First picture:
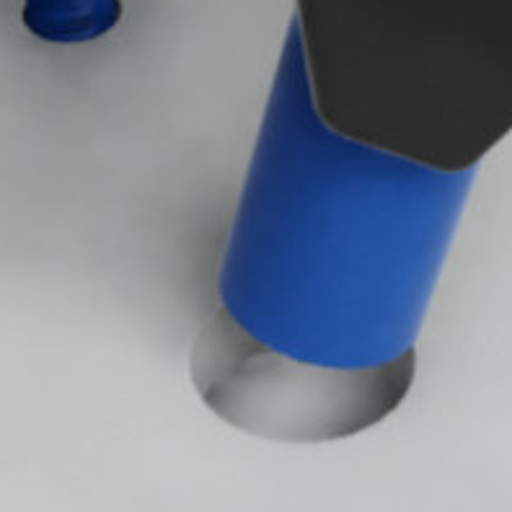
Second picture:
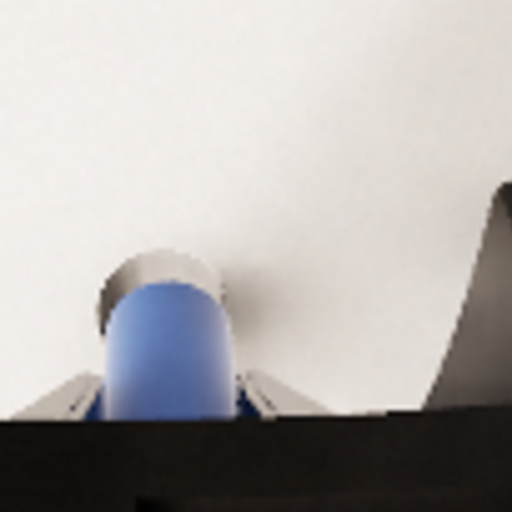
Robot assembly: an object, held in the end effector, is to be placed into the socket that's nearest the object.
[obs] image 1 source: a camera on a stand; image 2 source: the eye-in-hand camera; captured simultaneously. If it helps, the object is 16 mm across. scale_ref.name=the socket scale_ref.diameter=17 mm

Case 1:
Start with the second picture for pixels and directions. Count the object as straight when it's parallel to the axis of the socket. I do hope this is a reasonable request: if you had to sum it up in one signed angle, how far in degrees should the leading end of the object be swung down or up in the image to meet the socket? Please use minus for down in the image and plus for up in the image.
-15°
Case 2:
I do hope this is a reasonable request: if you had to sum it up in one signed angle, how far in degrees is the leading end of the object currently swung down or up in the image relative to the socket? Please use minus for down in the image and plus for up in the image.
+15°
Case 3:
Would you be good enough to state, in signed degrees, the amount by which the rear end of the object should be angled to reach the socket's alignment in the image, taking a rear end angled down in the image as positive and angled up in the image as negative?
-15°
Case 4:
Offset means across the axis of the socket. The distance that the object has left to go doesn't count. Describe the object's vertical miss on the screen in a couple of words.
Too far down
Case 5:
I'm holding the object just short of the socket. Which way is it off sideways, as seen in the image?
Right.
